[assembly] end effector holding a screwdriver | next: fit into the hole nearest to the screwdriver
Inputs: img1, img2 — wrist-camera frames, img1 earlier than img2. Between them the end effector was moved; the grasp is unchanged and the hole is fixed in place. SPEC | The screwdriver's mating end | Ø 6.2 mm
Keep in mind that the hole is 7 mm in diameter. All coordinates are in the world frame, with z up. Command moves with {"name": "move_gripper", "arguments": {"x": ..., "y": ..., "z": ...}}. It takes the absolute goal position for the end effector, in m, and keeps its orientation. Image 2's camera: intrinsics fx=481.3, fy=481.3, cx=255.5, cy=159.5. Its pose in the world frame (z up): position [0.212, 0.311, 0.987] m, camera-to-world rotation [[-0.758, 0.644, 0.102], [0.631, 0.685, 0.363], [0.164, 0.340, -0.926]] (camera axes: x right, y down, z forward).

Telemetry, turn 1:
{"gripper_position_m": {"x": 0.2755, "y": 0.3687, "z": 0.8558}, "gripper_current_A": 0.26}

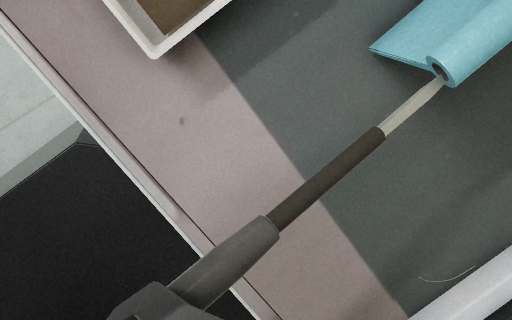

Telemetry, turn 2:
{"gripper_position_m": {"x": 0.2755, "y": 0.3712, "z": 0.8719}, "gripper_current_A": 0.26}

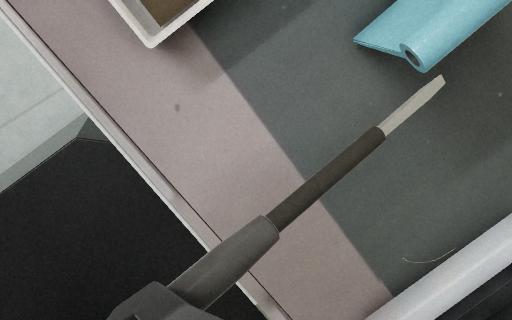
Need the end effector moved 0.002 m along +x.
{"name": "move_gripper", "arguments": {"x": 0.2775, "y": 0.3712, "z": 0.8719}}
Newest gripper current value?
0.26 A
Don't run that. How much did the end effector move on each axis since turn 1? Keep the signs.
{"x": 0.0000, "y": 0.0025, "z": 0.0161}
